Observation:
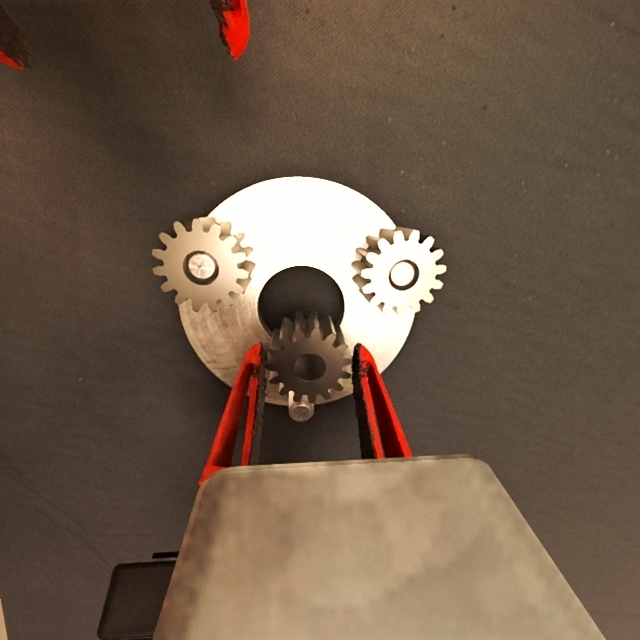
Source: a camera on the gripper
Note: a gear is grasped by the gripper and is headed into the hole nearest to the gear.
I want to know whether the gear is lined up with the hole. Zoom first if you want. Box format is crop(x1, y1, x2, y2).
crop(200, 260, 400, 460)
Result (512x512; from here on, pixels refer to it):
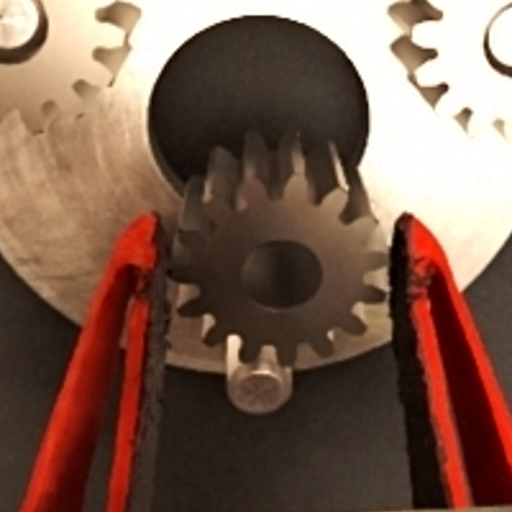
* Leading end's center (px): (277, 217)
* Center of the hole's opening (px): (260, 124)
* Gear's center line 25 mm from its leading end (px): (281, 274)
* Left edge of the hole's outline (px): (148, 137)
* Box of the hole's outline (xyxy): [148, 13, 371, 224]
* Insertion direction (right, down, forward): [-0.09, -0.36, 0.93]
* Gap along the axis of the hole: 11.0 mm
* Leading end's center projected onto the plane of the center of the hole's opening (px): (274, 196)
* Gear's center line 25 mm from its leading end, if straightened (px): (283, 274)
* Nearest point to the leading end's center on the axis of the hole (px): (262, 141)

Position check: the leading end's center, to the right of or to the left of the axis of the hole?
Right

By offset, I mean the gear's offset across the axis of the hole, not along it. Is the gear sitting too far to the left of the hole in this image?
No

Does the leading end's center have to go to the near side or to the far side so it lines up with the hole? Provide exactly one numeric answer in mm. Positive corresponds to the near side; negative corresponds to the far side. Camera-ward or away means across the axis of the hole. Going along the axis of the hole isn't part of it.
+18.2

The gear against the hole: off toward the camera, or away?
away
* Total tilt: 1.2 degrees
